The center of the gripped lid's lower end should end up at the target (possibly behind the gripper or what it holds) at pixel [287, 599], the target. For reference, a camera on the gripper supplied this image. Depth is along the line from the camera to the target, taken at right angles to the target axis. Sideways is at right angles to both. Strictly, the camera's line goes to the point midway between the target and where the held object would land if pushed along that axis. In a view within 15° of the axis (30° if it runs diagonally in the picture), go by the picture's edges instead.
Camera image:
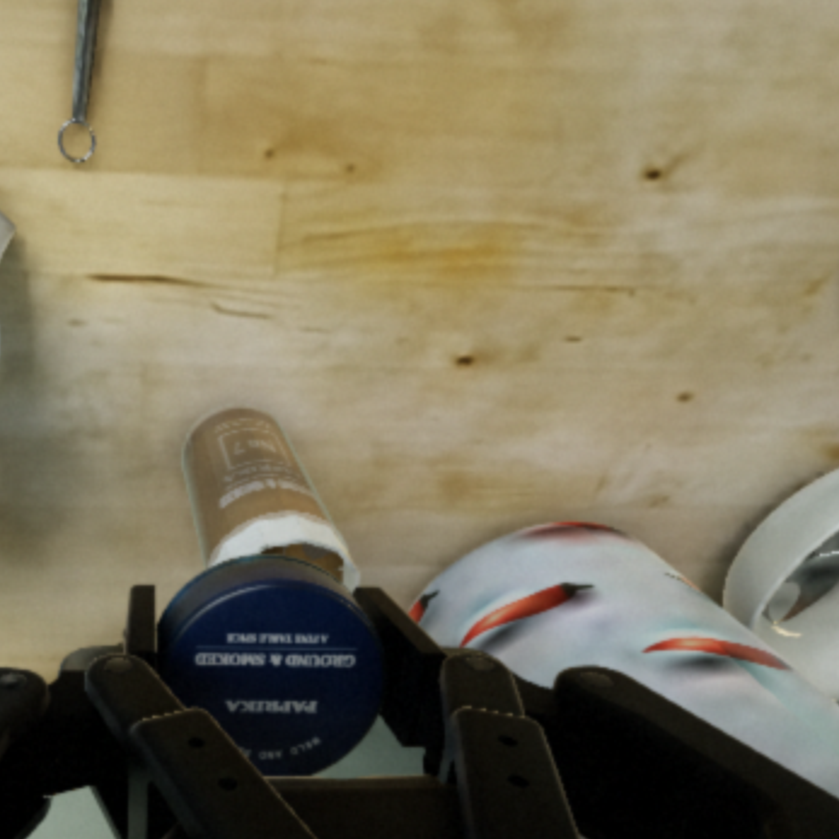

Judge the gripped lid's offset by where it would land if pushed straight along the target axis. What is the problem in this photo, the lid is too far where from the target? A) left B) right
A
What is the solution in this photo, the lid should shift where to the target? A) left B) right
B
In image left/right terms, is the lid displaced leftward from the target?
Yes
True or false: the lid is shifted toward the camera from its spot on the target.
True
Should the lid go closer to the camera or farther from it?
Farther
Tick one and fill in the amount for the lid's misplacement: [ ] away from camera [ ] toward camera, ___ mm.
Toward camera, 24.6 mm
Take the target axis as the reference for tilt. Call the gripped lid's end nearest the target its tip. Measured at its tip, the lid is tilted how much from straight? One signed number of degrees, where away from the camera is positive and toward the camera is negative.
+16°
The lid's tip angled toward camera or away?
away
